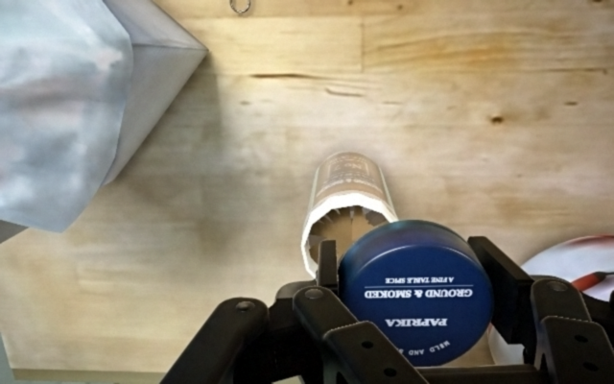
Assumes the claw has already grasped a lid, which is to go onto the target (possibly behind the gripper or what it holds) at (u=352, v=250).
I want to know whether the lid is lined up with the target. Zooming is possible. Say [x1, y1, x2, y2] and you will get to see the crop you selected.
[200, 34, 550, 384]
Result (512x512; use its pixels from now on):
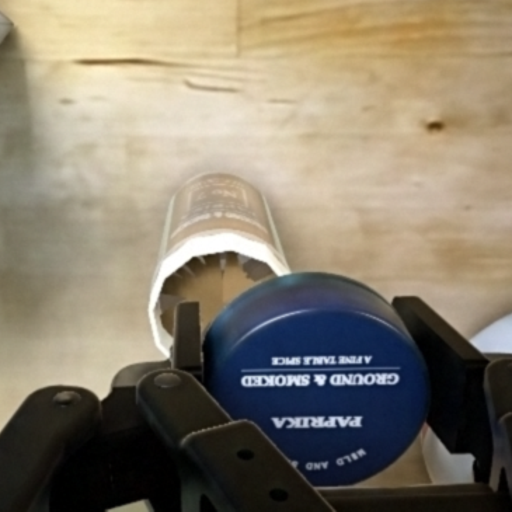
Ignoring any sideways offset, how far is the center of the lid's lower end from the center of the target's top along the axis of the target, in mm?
35 mm
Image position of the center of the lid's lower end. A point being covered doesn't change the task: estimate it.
(303, 366)
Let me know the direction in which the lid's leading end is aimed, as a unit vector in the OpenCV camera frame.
[0.02, -0.37, 0.93]
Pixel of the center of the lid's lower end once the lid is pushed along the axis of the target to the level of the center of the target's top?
(285, 307)
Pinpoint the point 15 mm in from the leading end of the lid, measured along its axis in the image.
(316, 404)
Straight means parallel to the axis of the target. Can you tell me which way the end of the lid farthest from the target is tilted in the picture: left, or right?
Right
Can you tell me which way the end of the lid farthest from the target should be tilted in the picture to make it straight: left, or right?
Left
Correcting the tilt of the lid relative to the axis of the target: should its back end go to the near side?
yes
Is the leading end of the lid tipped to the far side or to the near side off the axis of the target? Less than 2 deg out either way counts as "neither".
near side
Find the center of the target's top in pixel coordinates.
(223, 317)
